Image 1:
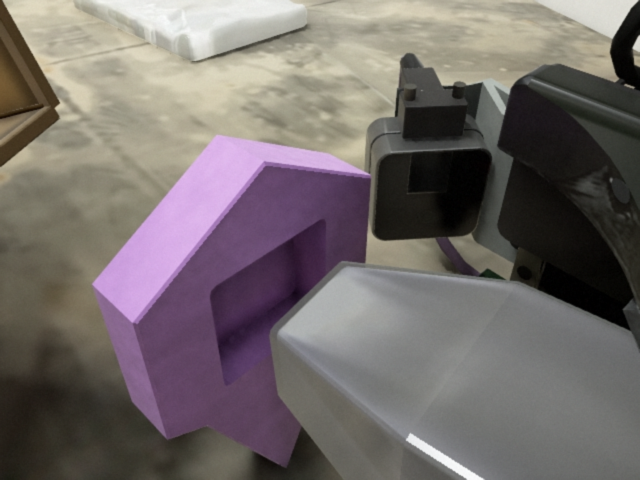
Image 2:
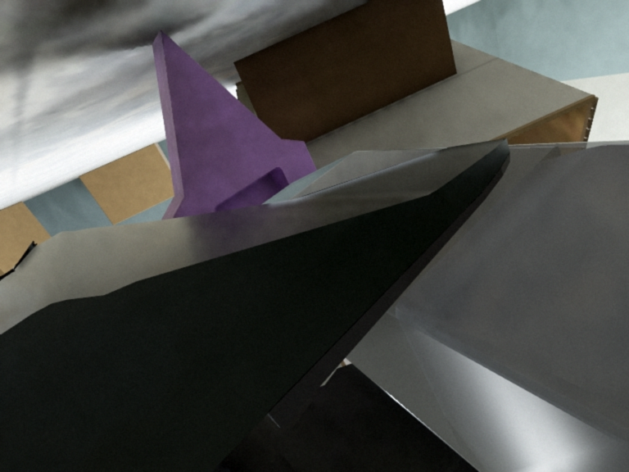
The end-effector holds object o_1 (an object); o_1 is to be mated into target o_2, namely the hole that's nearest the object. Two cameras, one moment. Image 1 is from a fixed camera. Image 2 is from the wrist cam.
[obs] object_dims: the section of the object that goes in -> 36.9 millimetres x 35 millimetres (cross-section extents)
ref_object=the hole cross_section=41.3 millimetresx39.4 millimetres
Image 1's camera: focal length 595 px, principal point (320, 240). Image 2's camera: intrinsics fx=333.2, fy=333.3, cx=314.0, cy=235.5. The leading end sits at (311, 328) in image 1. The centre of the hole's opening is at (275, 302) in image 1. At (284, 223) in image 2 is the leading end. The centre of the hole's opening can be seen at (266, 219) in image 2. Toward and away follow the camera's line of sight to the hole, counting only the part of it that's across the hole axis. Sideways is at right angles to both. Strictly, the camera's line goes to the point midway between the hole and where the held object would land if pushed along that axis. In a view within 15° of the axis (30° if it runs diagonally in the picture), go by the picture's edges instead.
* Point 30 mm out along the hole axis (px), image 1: (354, 362)
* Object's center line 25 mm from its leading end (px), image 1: (390, 375)
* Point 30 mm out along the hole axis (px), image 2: (298, 224)
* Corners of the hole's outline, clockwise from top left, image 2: (212, 207), (279, 165), (310, 228), (253, 273)
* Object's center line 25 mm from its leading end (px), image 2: (310, 233)
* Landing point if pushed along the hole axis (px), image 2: (269, 221)
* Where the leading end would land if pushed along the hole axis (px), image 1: (272, 300)
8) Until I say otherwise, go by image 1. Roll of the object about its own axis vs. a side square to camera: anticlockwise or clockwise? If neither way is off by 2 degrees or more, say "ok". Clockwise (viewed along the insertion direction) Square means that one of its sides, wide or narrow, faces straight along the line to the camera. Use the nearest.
Clockwise
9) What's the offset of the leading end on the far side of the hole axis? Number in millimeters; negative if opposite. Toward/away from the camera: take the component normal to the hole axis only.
-2
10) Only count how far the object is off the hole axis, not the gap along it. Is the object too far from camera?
No
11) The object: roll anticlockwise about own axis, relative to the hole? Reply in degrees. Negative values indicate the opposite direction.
3
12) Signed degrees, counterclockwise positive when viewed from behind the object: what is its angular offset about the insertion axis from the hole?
+3
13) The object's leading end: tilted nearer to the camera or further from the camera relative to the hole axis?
Nearer
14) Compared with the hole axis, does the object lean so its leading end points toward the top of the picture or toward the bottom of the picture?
Down
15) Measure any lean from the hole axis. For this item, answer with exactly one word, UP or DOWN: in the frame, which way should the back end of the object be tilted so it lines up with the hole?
DOWN
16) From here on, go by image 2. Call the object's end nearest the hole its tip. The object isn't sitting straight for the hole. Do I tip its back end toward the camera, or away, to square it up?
Away
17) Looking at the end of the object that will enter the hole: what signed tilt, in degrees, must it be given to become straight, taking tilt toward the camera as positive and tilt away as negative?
4°
